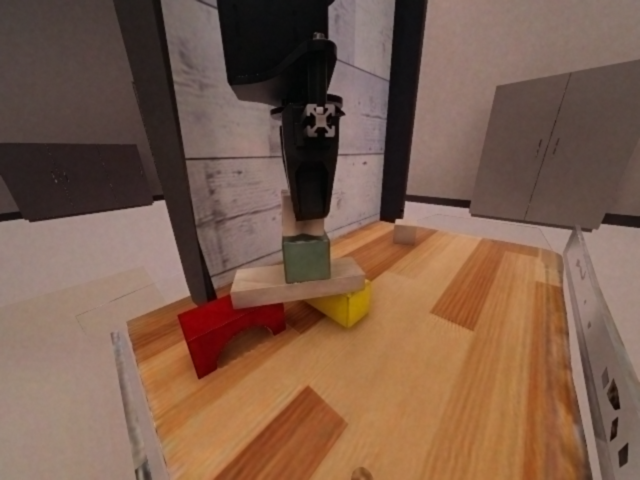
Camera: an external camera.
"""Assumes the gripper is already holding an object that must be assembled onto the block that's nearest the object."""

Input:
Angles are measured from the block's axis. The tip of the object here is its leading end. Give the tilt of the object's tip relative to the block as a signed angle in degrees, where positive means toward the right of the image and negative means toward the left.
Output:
-4°
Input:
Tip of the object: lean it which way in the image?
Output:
Right
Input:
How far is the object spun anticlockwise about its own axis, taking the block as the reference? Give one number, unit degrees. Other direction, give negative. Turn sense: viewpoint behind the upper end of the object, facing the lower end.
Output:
2
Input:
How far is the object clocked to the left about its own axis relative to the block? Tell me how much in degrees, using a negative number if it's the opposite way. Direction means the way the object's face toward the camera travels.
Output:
-2
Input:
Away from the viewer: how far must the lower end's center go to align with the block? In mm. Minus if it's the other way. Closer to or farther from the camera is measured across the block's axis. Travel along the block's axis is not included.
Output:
3
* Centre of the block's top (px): (304, 233)
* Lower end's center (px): (301, 230)
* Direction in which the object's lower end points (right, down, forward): [-0.03, 0.94, 0.34]
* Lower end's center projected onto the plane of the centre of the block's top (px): (301, 234)
